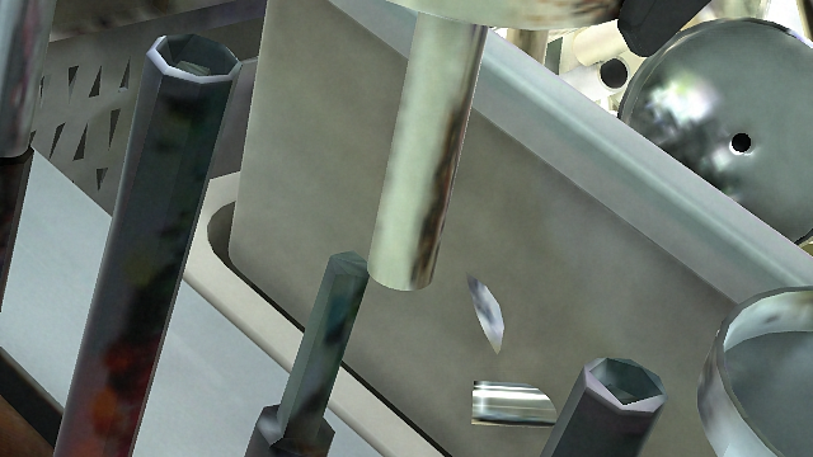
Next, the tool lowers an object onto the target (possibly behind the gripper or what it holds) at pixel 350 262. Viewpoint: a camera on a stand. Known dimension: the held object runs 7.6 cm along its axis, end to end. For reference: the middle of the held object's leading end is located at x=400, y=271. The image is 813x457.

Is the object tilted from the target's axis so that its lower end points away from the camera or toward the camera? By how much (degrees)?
toward, 1 degree
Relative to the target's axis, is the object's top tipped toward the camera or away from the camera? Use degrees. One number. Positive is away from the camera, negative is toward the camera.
1
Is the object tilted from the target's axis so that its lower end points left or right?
right
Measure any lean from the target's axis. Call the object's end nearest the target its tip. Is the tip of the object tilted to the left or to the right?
The tip is tilted to the right.
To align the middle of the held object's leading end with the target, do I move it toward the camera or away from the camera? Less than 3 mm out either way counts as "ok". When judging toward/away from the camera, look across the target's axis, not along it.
ok
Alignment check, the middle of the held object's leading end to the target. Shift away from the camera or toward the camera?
away
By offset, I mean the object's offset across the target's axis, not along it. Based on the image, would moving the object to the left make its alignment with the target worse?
No
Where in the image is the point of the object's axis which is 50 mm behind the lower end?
x=451, y=30
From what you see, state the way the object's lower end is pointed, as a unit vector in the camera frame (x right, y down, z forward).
[-0.18, 0.84, 0.51]
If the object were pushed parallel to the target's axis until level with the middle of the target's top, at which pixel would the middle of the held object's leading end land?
x=396, y=282
